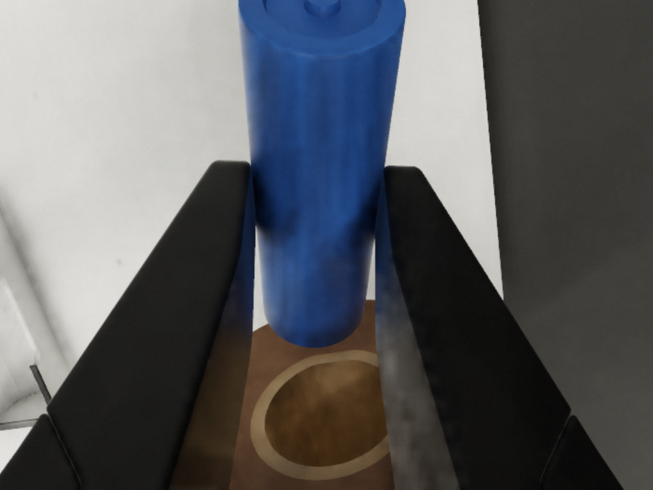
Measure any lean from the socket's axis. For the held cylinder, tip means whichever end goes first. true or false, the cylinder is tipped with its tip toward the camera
false
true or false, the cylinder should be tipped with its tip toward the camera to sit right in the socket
true
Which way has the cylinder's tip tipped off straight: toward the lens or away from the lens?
Away from the lens, by 21°.
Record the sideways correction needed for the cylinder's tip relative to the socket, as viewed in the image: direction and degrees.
Right, 10°
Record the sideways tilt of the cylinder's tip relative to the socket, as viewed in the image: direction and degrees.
Left, 10°
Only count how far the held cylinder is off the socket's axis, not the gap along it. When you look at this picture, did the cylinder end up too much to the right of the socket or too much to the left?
right
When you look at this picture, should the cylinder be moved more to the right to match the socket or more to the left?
left
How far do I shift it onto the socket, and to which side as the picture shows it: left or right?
2 mm to the left
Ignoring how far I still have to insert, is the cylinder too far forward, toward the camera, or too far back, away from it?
It's too far back.
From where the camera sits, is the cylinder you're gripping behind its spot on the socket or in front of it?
Behind
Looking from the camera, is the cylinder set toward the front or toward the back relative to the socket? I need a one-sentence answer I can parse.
It is set toward the back.
